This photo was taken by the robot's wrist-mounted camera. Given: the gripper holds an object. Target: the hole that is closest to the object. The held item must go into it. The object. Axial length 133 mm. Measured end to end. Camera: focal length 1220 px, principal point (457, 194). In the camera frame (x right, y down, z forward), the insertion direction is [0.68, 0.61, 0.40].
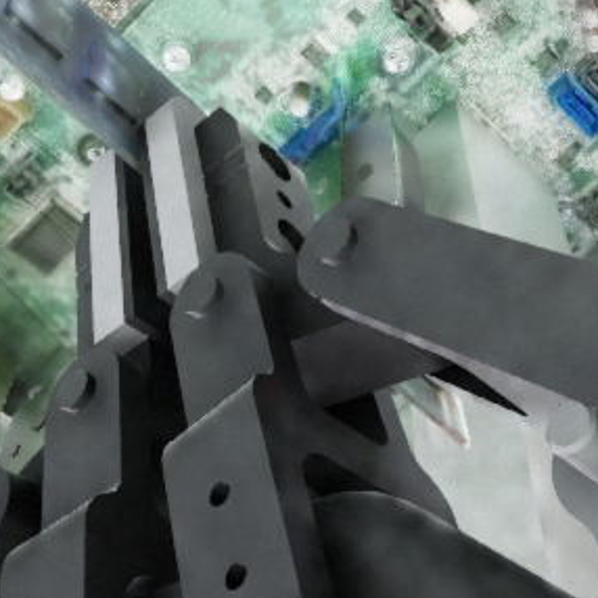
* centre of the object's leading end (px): (454, 387)
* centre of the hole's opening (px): (434, 399)
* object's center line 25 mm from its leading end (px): (364, 308)
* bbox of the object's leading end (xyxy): [439, 331, 471, 449]
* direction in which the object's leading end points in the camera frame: [0.60, 0.61, 0.51]
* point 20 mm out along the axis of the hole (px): (360, 341)
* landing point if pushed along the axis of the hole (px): (487, 413)
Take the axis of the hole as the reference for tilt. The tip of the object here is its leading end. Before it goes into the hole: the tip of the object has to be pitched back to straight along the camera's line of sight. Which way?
Toward the lens
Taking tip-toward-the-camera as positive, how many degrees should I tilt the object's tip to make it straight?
8 degrees
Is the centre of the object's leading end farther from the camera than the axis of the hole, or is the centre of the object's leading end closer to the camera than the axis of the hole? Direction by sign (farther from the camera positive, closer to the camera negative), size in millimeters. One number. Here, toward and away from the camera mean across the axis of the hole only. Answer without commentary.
-18.9
